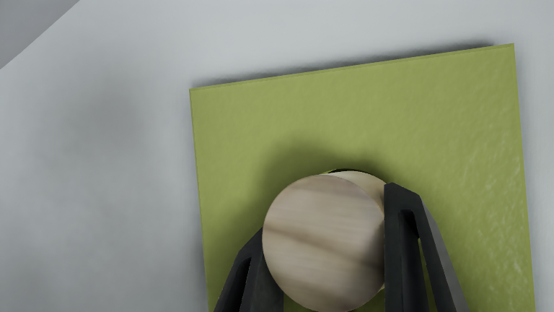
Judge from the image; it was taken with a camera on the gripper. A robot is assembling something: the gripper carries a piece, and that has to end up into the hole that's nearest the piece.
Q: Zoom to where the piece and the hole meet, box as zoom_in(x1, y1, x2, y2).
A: zoom_in(210, 12, 510, 312)
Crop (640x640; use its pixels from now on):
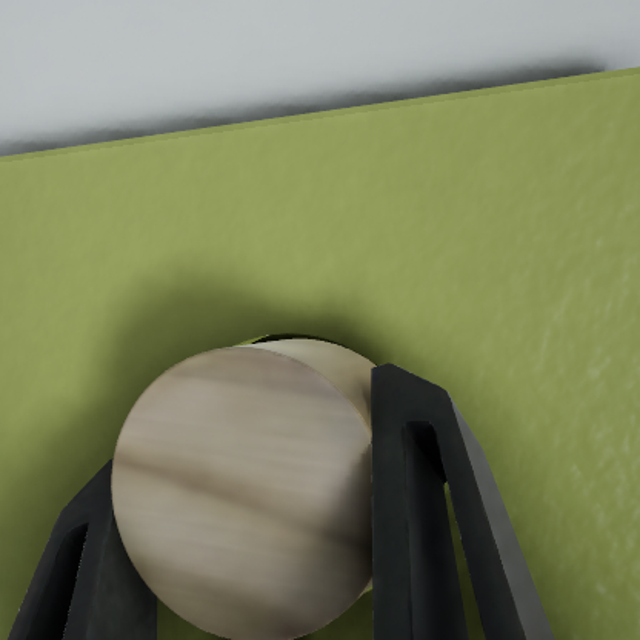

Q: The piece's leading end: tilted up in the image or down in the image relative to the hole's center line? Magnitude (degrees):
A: 1.4° down

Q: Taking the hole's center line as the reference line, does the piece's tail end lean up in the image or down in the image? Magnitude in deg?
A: 1.4° up

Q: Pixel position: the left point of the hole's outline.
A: (162, 461)

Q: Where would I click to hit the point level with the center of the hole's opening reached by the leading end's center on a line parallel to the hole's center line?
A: (318, 453)

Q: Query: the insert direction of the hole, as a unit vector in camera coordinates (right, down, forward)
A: [0.36, -0.04, 0.93]

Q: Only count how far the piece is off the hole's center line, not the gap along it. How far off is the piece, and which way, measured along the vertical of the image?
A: 2.5 mm toward the top

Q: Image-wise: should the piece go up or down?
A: Down

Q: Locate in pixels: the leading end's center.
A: (302, 465)

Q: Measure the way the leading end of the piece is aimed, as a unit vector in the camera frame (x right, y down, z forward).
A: [0.43, -0.02, 0.90]

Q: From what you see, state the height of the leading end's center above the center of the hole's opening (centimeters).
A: 0.92

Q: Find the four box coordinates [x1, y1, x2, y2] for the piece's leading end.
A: [186, 339, 430, 593]

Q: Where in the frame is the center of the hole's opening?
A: (291, 470)
